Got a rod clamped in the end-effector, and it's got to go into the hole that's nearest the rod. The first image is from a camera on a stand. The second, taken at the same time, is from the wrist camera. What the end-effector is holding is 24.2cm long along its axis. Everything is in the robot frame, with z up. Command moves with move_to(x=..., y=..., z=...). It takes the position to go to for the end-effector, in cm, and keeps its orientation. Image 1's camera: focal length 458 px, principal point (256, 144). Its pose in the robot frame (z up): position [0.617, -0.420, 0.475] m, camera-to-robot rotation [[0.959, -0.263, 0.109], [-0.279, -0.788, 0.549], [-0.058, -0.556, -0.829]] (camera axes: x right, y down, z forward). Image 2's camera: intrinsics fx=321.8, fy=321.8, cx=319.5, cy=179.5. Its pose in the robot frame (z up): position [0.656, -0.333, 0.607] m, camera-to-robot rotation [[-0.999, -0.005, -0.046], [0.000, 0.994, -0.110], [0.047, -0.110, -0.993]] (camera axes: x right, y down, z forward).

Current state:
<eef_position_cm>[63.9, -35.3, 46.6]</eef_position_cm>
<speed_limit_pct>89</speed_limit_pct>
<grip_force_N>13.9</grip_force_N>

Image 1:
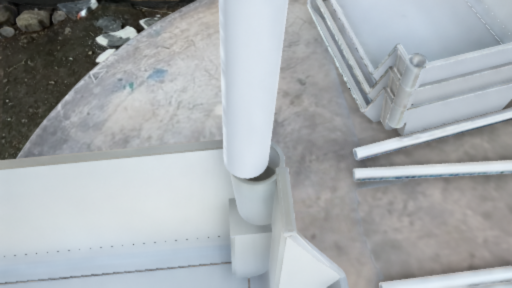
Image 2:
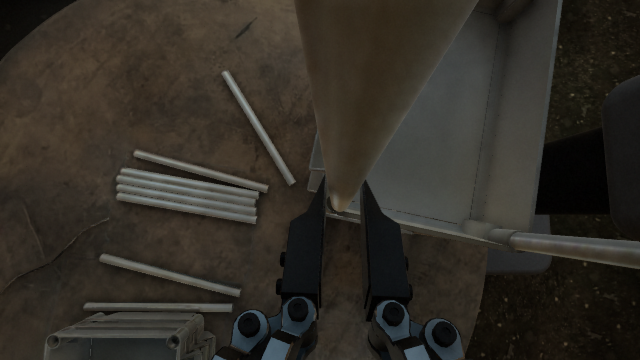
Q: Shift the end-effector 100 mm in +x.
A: move_to(x=73.9, y=-35.3, z=46.6)
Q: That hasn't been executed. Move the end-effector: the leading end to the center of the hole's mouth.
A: move_to(x=64.2, y=-35.3, z=46.4)
